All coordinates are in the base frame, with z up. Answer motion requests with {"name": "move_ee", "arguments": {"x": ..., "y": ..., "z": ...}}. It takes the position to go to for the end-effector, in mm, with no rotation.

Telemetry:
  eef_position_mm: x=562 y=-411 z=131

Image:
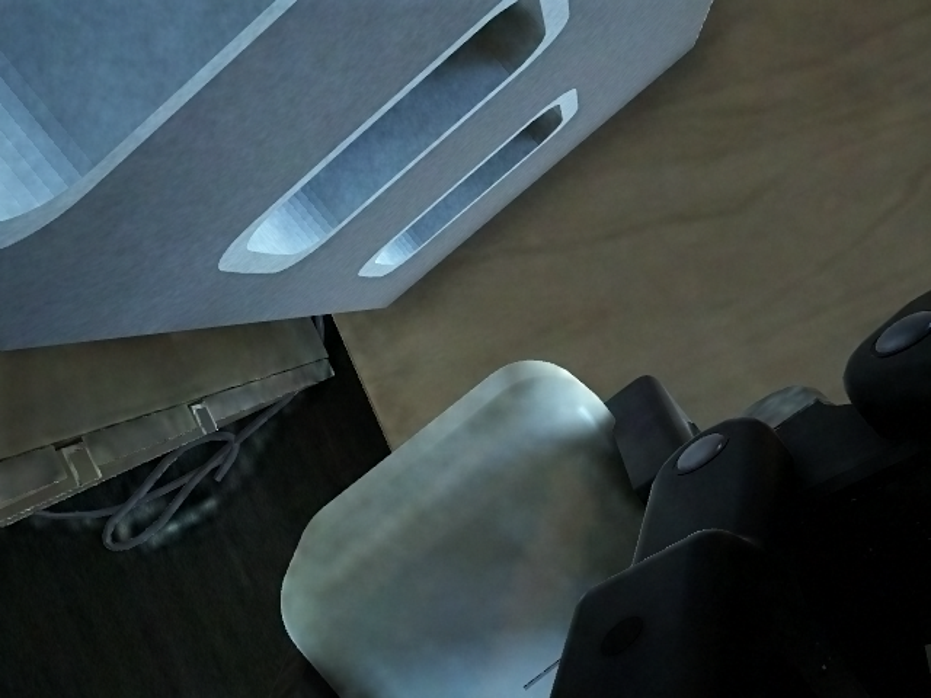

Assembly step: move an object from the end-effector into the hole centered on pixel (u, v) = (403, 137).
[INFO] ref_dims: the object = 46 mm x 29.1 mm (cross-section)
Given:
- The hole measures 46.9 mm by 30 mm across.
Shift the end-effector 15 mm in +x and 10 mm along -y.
{"name": "move_ee", "arguments": {"x": 577, "y": -421, "z": 131}}
